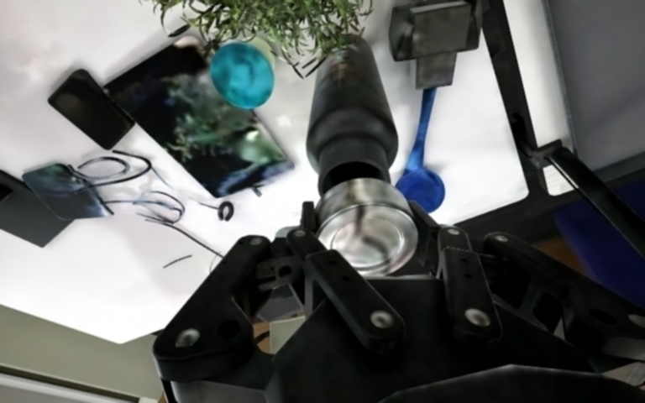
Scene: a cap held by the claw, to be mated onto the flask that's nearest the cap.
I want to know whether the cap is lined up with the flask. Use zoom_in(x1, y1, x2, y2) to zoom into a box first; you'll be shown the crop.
zoom_in(260, 90, 430, 260)
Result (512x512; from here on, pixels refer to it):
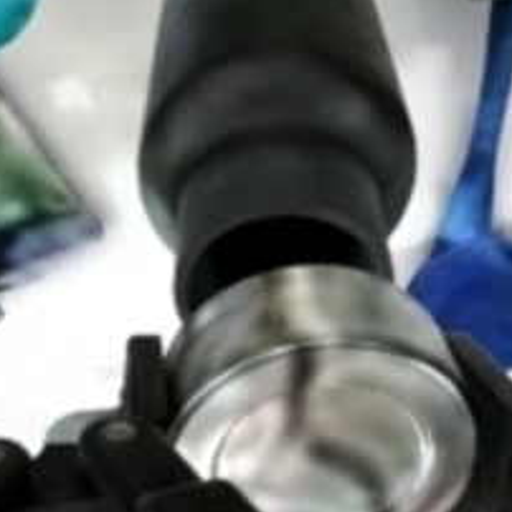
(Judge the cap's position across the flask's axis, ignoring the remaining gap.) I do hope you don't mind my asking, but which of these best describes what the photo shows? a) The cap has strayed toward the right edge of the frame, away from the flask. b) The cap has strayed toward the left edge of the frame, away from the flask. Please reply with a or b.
a
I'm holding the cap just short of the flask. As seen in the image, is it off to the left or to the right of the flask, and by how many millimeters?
To the right, 2.2 mm
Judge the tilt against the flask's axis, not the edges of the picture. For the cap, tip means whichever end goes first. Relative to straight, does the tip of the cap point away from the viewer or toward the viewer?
away
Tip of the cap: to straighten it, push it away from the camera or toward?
Toward
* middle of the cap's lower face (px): [300, 386]
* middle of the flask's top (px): [282, 295]
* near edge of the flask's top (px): [275, 203]
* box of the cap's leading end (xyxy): [157, 263, 443, 487]
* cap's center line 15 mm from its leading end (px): [313, 438]
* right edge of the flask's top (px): [396, 286]
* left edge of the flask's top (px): [172, 304]
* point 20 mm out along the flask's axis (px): [287, 359]
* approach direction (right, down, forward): [0.04, -0.69, 0.73]
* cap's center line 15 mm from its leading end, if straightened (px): [305, 446]
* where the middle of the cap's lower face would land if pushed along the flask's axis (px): [293, 297]
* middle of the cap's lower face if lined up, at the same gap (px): [289, 384]
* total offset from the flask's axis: 2.4 mm
